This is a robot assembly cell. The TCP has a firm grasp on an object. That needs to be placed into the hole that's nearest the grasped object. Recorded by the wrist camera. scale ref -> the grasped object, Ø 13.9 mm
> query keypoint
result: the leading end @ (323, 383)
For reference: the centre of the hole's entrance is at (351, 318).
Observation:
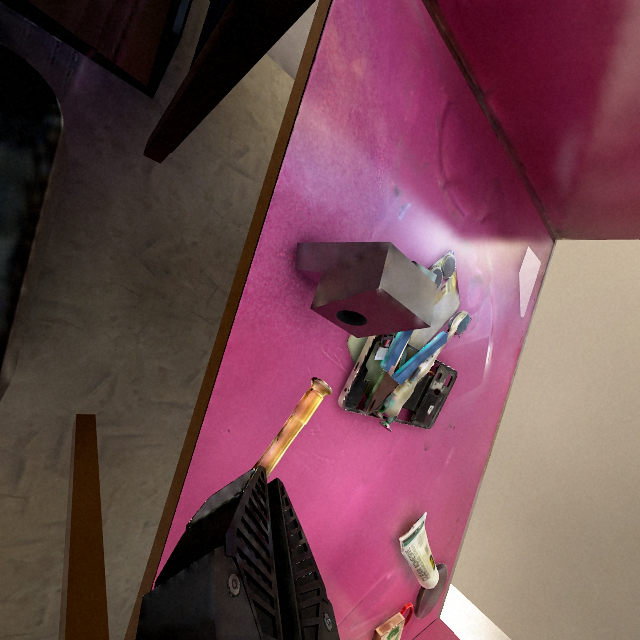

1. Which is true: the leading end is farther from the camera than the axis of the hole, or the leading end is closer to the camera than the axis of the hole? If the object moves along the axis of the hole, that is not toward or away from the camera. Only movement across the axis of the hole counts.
farther
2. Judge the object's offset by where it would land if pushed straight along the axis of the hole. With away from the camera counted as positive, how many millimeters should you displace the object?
-11 mm
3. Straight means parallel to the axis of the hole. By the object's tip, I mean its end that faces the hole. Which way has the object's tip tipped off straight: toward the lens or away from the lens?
Away from the lens, by 6°.
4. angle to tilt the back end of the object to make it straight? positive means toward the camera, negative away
-6°
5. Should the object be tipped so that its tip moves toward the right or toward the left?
Its tip should move toward the left.
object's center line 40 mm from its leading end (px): (276, 449)
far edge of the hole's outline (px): (349, 324)
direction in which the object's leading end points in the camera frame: [0.56, -0.70, 0.43]
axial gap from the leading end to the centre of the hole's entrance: 36 mm
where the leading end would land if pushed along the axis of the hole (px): (340, 323)
